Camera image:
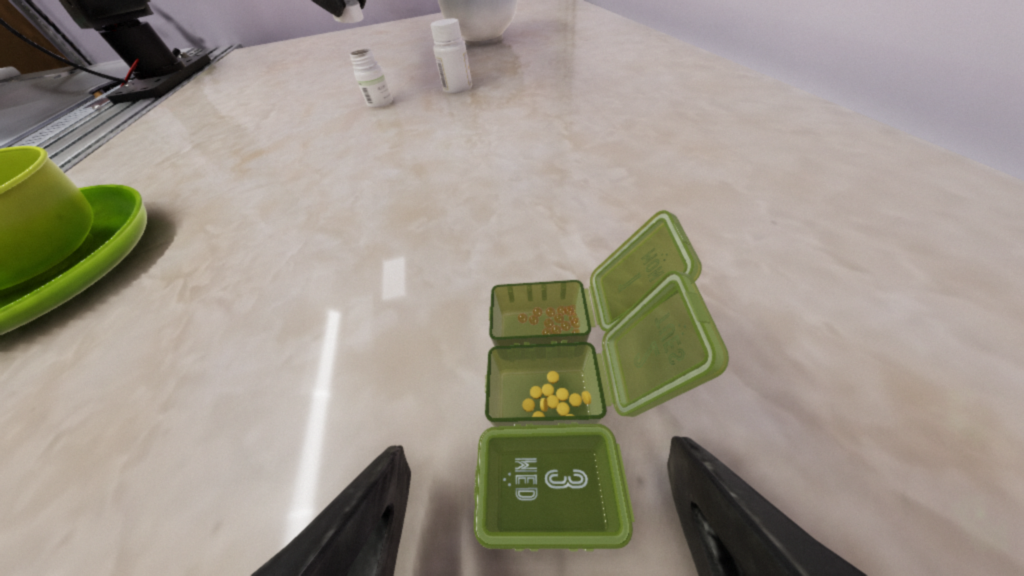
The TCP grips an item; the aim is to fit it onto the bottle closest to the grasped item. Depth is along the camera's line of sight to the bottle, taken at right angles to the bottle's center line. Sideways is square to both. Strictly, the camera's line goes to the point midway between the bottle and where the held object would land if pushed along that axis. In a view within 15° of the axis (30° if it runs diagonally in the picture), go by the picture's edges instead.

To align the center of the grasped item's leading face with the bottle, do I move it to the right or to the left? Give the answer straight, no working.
Left

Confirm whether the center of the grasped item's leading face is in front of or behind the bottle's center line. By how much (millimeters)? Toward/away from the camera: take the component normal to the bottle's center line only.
Can't tell exactly from this view: somewhere between 14 mm in front and 4 mm behind. I'd look again from closer, or from another side.

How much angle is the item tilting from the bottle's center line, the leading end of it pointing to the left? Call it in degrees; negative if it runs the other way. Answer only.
6

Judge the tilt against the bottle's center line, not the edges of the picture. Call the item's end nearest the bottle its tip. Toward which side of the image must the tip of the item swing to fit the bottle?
Right

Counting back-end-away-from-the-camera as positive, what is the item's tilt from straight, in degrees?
-8 degrees

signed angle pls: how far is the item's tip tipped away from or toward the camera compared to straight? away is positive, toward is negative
+8°

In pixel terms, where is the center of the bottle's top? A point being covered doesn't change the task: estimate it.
[360, 51]

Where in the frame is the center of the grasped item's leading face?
[349, 18]

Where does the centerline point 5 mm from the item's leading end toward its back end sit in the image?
[346, 11]

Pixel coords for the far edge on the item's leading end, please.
[347, 13]

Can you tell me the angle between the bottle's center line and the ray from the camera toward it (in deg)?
80

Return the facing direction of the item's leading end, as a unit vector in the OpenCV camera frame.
[-0.06, 0.55, 0.83]

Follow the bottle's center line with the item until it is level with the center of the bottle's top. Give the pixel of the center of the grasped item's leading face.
[362, 52]

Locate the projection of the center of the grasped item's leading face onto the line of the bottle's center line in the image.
[346, 18]
